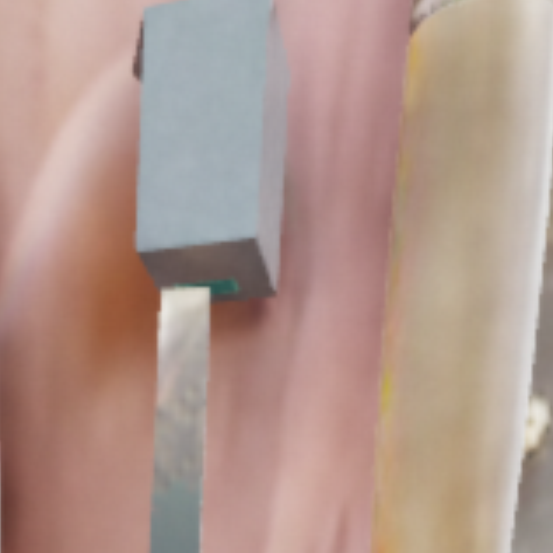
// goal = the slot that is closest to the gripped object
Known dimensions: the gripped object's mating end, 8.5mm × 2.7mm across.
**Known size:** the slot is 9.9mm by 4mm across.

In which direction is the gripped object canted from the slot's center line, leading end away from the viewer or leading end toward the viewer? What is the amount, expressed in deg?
Away, 19°
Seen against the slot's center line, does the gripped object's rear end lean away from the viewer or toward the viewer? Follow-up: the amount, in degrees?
Toward, 19°
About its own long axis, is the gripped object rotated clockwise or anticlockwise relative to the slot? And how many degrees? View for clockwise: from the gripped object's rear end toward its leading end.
Hard to tell from this view: probably between 27° clockwise and 7° anticlockwise. A closer look or another angle would help.
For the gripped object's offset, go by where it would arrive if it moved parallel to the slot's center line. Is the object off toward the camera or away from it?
toward
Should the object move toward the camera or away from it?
away
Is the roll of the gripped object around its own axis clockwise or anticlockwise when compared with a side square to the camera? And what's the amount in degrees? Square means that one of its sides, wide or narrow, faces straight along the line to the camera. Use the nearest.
Hard to tell from this view: somewhere between 20° clockwise and 15° anticlockwise. A closer look or another angle would help.
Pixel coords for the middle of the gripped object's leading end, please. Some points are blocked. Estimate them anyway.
[185, 290]
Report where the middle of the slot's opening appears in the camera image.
[207, 288]
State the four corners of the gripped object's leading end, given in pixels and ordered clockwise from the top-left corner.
[161, 289], [209, 286], [209, 291], [162, 293]
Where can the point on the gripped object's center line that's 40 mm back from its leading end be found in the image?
[177, 491]
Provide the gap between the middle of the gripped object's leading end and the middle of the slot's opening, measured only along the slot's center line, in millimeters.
4 mm
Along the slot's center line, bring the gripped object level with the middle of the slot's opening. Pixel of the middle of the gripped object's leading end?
[187, 264]
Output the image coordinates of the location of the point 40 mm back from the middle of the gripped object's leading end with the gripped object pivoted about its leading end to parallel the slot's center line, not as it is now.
[175, 525]
